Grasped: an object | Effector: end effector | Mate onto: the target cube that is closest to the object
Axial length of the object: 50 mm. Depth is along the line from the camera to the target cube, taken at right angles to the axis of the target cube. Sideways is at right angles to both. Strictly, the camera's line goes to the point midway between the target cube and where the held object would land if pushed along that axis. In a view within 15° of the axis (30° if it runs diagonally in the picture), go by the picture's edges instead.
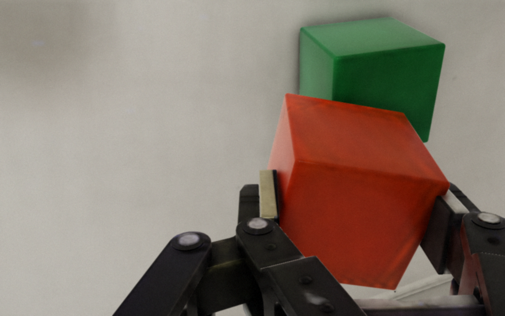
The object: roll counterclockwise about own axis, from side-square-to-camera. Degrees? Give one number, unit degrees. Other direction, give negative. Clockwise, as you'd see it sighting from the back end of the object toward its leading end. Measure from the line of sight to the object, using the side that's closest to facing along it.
-28.9

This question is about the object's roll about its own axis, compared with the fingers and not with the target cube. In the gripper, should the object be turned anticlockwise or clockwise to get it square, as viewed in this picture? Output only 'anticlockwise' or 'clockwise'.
anticlockwise

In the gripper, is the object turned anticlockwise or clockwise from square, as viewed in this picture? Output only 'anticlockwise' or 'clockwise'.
clockwise

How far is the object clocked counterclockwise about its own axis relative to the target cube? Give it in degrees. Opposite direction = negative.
-13.4

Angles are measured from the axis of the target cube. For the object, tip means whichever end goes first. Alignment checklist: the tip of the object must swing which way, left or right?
left

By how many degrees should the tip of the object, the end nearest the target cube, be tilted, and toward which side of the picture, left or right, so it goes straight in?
9.3° to the left

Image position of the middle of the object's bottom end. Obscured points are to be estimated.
(328, 153)

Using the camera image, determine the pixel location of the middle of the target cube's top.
(386, 104)

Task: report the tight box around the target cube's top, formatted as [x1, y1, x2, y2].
[329, 43, 448, 159]

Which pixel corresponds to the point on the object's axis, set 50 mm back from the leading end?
(351, 233)

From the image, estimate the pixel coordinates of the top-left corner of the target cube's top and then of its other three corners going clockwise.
(334, 57), (448, 43), (429, 143), (329, 159)

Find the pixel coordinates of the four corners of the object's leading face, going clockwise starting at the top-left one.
(285, 91), (404, 111), (365, 206), (261, 190)

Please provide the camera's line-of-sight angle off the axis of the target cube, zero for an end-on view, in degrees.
37.4 degrees

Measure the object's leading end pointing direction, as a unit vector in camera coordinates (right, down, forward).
[0.00, -0.53, 0.85]

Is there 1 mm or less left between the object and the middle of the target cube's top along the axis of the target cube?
no

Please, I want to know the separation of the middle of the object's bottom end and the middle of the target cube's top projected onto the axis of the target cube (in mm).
13 mm

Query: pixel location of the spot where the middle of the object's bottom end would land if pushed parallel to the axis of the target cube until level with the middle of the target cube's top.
(318, 139)

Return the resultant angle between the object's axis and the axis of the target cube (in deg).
11.7 degrees
